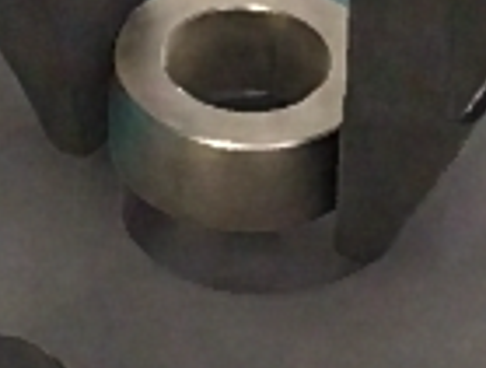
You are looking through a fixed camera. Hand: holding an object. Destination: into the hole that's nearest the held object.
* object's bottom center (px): [241, 143]
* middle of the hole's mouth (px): [266, 191]
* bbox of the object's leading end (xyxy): [109, 59, 373, 233]
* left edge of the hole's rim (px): [118, 197]
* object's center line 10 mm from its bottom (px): [246, 61]
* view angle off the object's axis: 49 deg
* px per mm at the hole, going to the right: 10.5
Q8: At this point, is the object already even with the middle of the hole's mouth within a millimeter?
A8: no
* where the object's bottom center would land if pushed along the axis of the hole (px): [243, 188]
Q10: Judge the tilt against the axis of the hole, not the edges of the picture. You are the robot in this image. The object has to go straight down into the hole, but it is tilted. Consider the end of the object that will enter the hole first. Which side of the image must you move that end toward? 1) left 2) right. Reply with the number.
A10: 2
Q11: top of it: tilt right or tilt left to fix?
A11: left
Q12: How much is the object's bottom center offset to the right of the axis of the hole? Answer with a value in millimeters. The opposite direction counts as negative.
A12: -2.1
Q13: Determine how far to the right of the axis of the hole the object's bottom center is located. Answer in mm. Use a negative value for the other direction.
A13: -2.1
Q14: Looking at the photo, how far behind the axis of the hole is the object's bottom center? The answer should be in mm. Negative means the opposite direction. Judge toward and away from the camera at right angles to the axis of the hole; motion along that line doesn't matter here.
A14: 0.6
